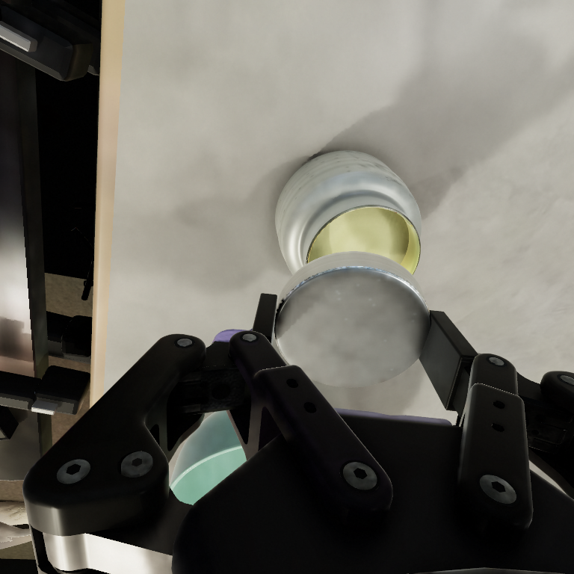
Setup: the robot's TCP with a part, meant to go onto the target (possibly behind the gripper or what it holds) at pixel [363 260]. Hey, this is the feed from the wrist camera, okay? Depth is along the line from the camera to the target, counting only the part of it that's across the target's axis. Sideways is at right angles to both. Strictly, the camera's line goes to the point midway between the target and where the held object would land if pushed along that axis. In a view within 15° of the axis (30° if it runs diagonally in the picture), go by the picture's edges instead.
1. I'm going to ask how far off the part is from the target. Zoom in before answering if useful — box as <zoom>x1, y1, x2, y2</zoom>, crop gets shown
<zoom>170, 140, 520, 490</zoom>
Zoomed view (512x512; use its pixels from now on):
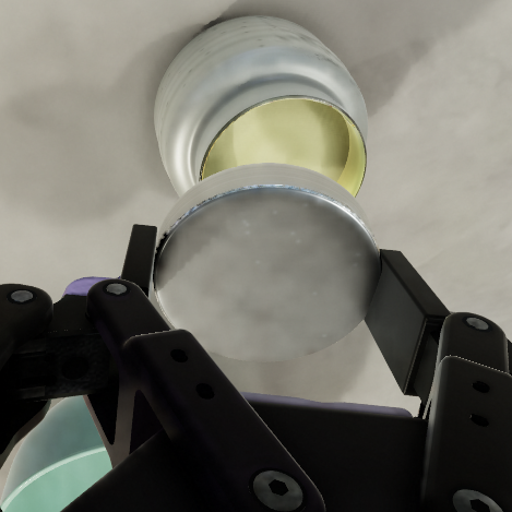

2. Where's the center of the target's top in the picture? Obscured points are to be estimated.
(283, 177)

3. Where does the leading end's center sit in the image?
(262, 256)

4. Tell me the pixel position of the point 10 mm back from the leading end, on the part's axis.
(264, 278)

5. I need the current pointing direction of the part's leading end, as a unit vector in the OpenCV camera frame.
[0.07, -0.55, 0.83]

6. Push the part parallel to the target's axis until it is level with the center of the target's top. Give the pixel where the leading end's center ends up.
(238, 196)

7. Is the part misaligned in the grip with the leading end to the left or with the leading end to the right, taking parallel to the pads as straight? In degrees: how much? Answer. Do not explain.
0.6° right
